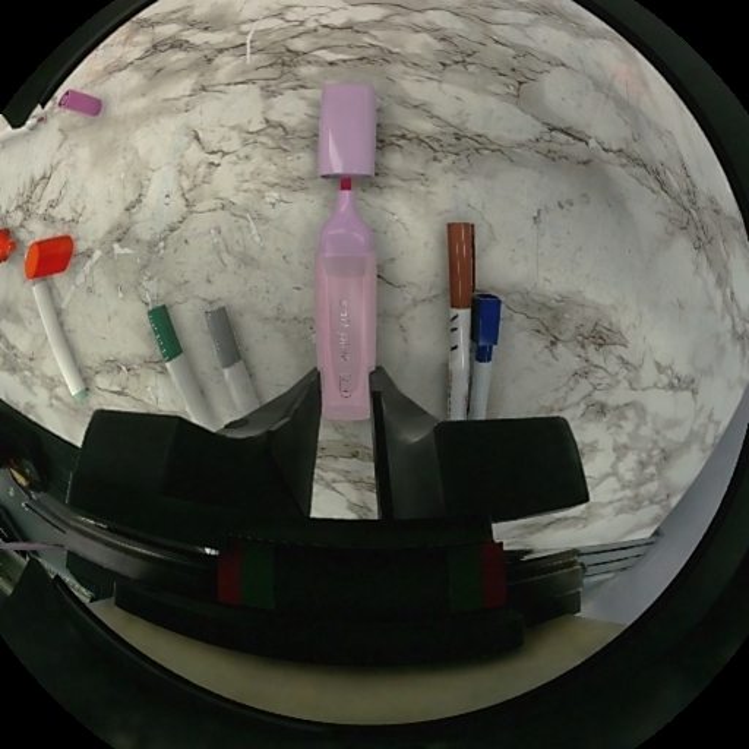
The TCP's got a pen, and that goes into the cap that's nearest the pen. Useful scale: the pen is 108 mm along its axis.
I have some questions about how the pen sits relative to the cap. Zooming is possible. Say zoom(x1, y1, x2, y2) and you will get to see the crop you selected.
zoom(280, 130, 430, 280)
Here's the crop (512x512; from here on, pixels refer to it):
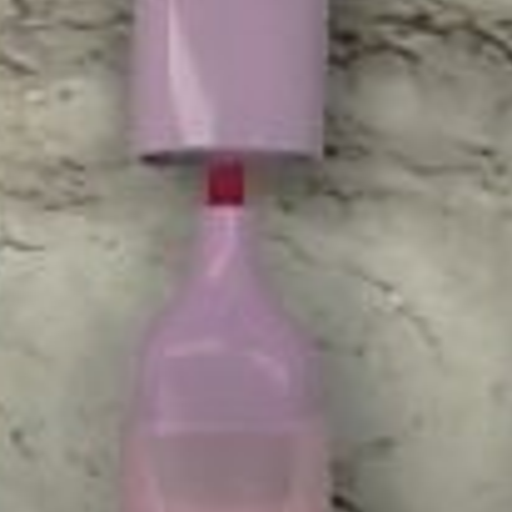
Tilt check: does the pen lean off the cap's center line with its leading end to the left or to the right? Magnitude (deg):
0°
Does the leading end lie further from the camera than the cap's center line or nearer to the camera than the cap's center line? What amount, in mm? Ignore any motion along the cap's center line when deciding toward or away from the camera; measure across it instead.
Unclear from this view: somewhere between 28.0 mm nearer and 10.0 mm nearer. I'd look again from closer, or from another side.
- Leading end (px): (227, 161)
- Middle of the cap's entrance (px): (226, 158)
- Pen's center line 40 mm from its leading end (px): (224, 495)
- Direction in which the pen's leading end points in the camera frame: [0.02, -0.88, -0.47]
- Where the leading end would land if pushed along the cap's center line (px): (227, 140)
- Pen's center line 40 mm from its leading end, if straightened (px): (221, 496)
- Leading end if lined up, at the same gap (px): (226, 177)
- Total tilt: 1°
